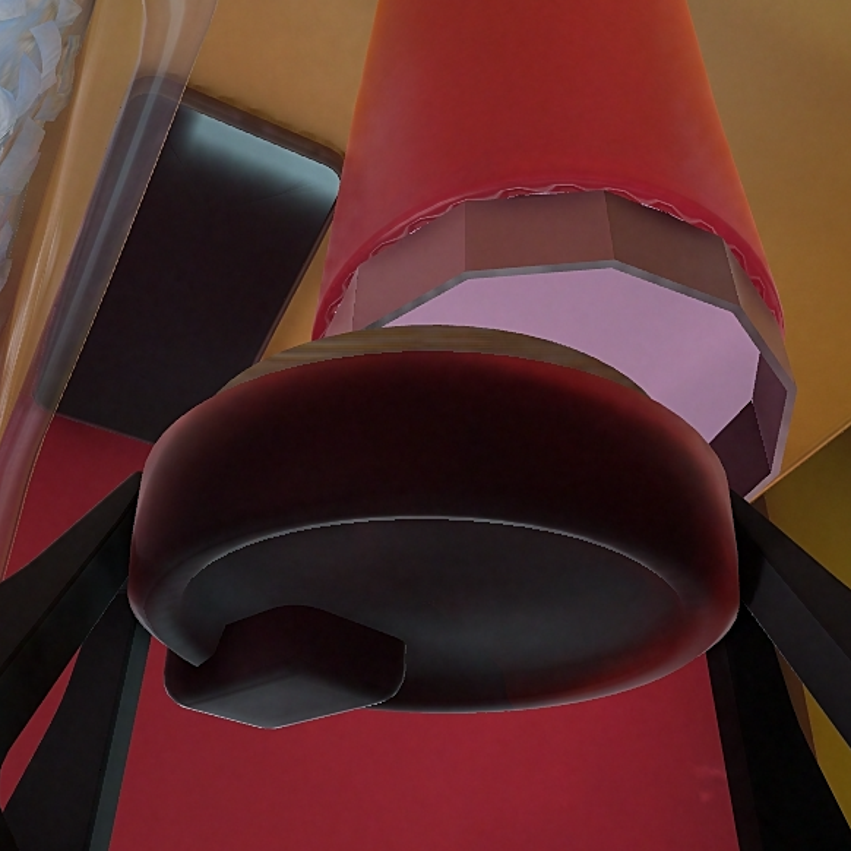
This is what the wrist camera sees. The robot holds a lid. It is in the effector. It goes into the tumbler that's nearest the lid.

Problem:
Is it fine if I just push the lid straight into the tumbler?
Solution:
Not yet. Tilt the lid's back end 11 degrees toward the viewer, pivoting on its leading end. Move the lid 18 mm to the right and 7 mm away from the viewer. Then push it straight in.
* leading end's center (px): (431, 465)
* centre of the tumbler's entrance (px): (547, 446)
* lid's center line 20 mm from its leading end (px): (428, 588)
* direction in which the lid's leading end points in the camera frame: [0.04, -0.86, 0.51]
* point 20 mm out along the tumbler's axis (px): (555, 546)
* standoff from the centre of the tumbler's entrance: 10 mm
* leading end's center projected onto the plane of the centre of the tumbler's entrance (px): (432, 418)
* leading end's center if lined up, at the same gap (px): (550, 492)
